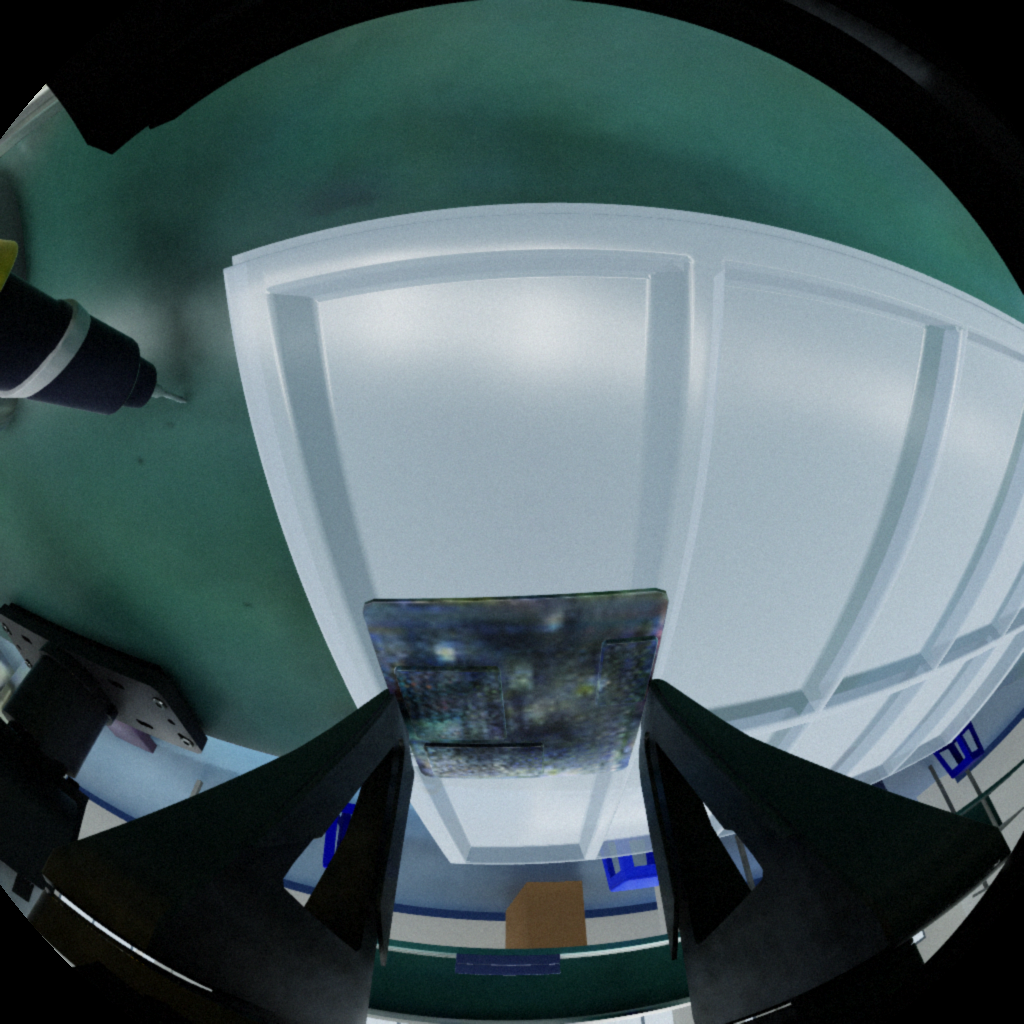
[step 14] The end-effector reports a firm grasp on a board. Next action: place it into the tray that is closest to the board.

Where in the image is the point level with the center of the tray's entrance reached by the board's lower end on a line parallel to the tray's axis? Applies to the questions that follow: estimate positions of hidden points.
[518, 620]

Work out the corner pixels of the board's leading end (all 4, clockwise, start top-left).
[359, 597], [670, 585], [626, 767], [422, 774]

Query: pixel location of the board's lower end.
[520, 707]

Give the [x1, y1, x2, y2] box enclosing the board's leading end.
[359, 585, 670, 774]

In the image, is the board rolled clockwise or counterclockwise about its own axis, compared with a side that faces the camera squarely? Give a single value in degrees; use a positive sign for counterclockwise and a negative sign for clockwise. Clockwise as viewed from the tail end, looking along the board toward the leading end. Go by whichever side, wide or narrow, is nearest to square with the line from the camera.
1

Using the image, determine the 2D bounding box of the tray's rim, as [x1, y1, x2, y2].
[268, 259, 691, 758]

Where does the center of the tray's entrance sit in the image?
[498, 609]

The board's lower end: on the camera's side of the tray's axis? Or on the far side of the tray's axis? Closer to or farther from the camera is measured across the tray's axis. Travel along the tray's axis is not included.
Far side

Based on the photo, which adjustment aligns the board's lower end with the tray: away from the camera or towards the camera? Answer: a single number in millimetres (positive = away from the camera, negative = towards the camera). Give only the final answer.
-4.1

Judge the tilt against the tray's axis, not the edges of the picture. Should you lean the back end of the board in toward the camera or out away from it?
away

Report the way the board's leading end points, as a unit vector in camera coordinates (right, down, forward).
[0.00, -0.45, 0.89]

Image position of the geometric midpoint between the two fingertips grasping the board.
[520, 712]

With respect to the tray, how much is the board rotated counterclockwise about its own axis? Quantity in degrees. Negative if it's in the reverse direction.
0
